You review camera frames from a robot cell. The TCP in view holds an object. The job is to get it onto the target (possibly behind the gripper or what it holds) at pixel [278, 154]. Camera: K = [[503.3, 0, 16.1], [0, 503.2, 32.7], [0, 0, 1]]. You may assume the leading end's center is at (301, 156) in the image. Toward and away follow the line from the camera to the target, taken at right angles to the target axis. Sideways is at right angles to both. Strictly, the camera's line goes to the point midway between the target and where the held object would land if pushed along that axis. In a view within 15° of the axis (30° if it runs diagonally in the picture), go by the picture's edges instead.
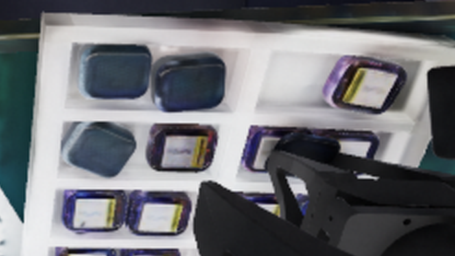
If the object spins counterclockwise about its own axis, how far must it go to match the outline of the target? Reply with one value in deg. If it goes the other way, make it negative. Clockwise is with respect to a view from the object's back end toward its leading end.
9.0
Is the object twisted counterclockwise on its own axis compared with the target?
no
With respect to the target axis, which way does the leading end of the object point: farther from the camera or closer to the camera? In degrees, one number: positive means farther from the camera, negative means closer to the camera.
-4.9
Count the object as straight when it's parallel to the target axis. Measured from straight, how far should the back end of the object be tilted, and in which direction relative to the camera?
4.9°, toward the camera
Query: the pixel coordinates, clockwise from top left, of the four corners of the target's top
(262, 137), (303, 139), (293, 170), (253, 169)
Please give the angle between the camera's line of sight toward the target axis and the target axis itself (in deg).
45.5
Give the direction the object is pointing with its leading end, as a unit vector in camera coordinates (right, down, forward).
[-0.03, -0.50, 0.87]
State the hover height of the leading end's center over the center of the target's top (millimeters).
3.6
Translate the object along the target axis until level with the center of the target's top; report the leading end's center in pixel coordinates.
(298, 153)
